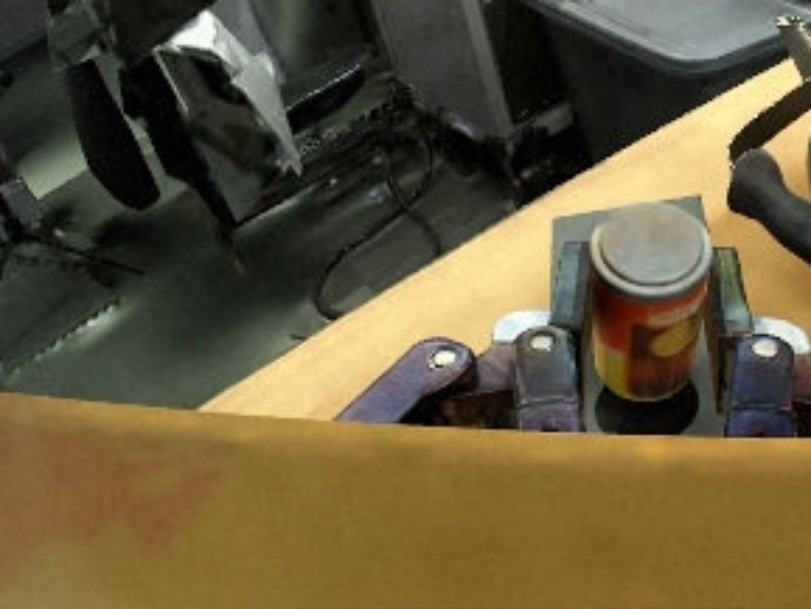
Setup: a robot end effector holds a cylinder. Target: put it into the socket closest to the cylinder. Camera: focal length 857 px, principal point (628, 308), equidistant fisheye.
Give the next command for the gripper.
Swing the cylinder's tail end 7.4 degrees to the left and 15.1 degrees away from the viewer, pivoting on its bottom. Shift the cylinder 2.0 mm to the left and 12.9 mm toward the viewer. Then guide it straight in.

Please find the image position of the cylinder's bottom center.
(644, 359)

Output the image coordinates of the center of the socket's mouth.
(646, 404)

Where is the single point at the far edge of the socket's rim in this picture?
(639, 367)

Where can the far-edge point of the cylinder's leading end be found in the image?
(638, 317)

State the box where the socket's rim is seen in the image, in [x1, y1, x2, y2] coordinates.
[594, 366, 699, 446]

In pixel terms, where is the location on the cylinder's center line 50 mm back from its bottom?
(652, 243)

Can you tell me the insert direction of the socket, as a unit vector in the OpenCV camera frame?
[0.15, 0.73, 0.66]

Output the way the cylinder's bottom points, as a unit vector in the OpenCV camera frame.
[-0.02, 0.56, 0.83]

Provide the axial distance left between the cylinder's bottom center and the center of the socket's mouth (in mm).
3.7 mm

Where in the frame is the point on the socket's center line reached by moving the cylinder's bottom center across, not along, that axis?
(644, 395)

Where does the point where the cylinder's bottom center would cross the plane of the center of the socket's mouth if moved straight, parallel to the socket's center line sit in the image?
(646, 368)
